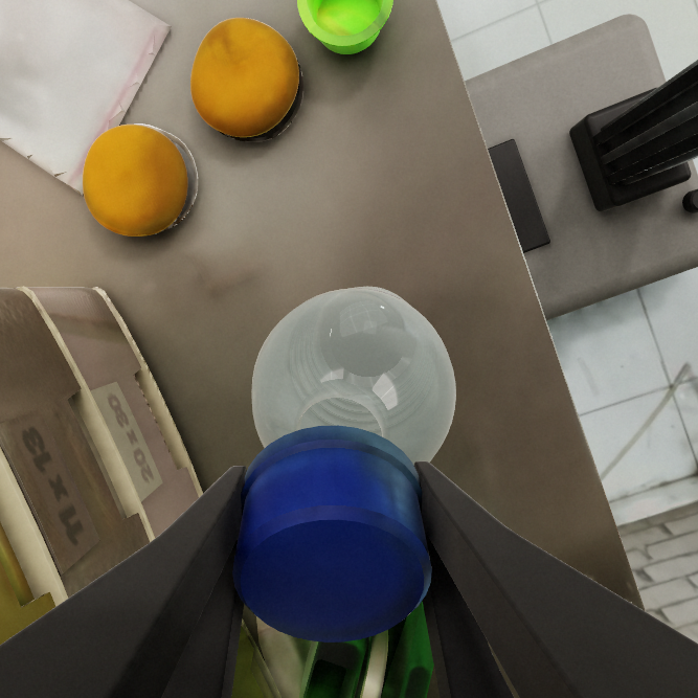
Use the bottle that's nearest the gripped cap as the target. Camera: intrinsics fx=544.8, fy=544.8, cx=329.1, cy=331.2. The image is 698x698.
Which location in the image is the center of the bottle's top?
(338,441)
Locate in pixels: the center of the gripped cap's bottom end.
(331,496)
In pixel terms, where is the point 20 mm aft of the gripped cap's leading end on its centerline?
(332,585)
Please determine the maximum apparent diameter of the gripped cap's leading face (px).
178 px
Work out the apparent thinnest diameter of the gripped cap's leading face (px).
132 px
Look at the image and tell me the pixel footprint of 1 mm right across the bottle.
3.4
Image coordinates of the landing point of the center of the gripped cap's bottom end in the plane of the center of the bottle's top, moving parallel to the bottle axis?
(348,428)
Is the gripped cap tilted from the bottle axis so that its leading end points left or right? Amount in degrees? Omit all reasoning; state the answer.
left, 11 degrees
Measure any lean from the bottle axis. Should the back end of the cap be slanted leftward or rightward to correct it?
It should be slanted leftward.
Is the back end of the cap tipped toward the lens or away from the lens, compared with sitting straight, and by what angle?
Away from the lens, 21°
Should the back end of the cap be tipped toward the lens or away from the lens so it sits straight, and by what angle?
Toward the lens, 21°
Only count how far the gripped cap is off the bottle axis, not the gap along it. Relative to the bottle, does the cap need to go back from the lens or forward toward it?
Back from the lens, 5 mm.
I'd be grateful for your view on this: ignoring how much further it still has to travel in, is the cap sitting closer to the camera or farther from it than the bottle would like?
closer
